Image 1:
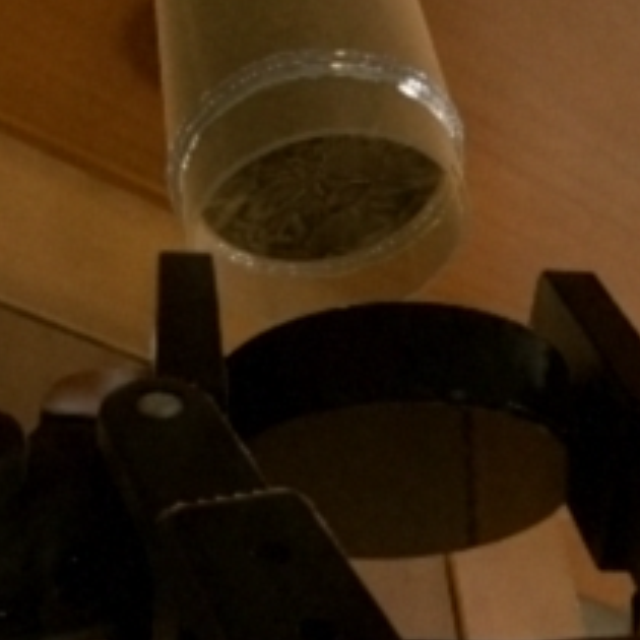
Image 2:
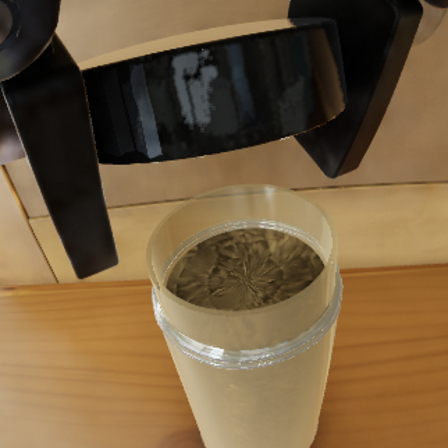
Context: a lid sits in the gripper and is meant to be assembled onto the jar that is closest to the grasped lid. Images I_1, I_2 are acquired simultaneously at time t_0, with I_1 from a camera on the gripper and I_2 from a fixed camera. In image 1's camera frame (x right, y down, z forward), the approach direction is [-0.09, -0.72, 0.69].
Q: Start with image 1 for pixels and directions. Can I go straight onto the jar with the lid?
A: Not yet. Tilt the lid's back end 7° right and 7° closer to the camera, pivoting on its leading end. Shift the lid 2.9 mm left. Then guide it straight on.
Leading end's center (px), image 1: (385, 398)
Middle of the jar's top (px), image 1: (329, 235)
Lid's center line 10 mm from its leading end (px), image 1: (391, 472)
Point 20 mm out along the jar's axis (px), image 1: (351, 346)
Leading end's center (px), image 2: (204, 111)
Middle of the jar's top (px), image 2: (240, 238)
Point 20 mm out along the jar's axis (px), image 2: (225, 152)
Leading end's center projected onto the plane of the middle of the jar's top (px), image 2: (231, 246)
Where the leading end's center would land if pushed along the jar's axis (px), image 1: (349, 230)

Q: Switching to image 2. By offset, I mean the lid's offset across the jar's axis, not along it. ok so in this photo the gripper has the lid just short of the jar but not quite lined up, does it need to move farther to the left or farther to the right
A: farther to the right

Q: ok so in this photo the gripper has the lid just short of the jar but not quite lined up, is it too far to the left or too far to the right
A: too far to the left
